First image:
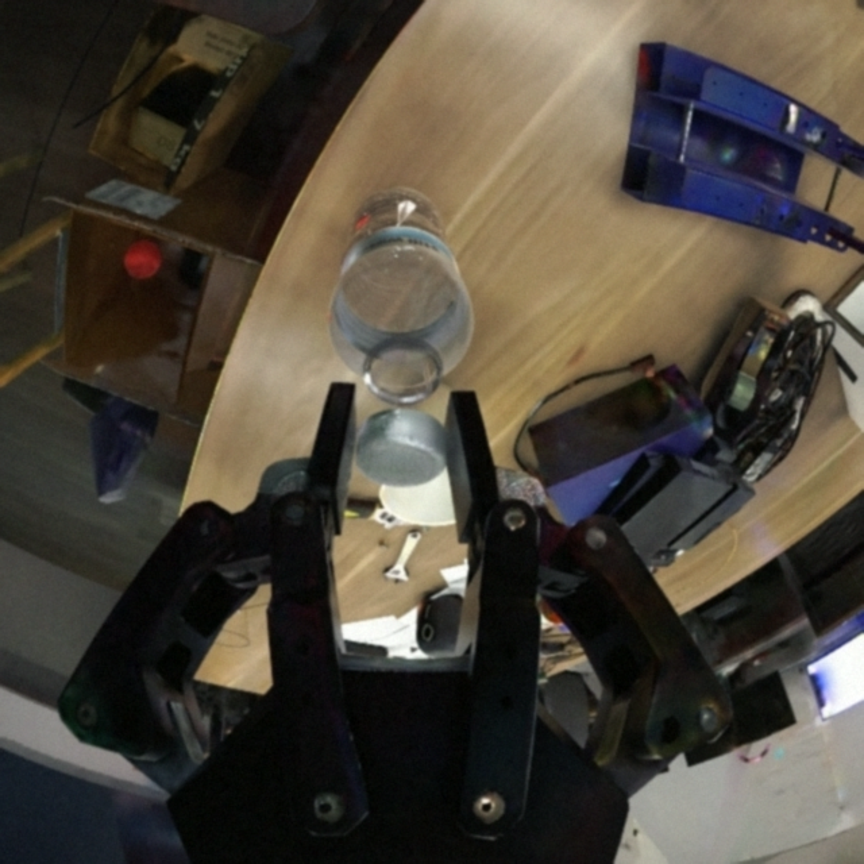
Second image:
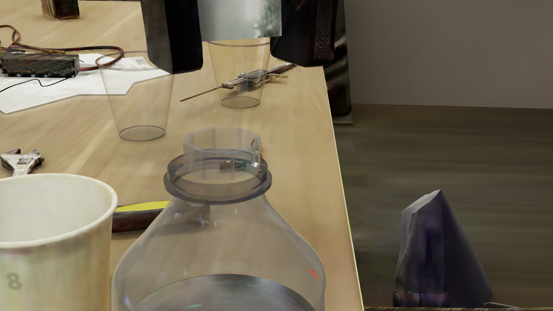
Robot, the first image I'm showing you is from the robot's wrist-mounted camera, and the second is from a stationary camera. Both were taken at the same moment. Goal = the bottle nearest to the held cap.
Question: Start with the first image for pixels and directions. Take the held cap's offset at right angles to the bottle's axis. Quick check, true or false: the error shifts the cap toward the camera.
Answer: True
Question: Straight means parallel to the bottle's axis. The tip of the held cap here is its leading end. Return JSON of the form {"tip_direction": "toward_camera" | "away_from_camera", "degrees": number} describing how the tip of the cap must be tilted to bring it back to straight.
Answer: {"tip_direction": "away_from_camera", "degrees": 11}
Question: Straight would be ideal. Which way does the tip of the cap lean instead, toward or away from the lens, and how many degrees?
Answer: Toward the lens, 11°
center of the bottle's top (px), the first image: [401, 387]
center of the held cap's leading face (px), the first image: [401, 435]
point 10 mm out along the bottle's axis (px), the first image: [402, 406]
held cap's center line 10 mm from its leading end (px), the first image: [401, 465]
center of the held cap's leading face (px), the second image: [229, 39]
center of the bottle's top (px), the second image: [222, 139]
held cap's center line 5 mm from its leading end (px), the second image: [227, 18]
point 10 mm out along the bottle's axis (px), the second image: [221, 103]
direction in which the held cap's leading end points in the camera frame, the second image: [0.06, 0.98, 0.20]
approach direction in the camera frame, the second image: [-0.02, 0.93, 0.37]
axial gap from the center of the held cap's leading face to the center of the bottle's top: 27.7 mm
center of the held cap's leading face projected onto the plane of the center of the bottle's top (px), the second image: [230, 143]
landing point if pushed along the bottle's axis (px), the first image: [400, 378]
